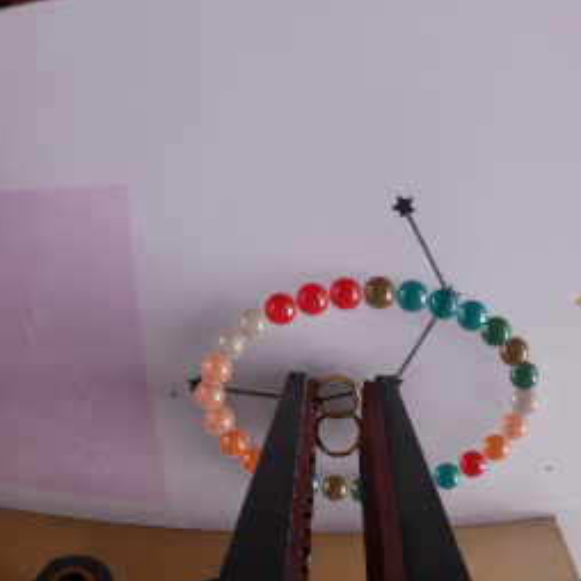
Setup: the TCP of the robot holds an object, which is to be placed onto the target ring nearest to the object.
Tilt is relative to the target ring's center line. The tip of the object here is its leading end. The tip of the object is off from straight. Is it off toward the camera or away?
away
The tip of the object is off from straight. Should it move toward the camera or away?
toward
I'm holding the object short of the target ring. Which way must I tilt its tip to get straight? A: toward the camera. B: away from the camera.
A
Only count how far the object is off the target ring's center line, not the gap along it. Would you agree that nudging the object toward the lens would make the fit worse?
No
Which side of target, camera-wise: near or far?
Far.
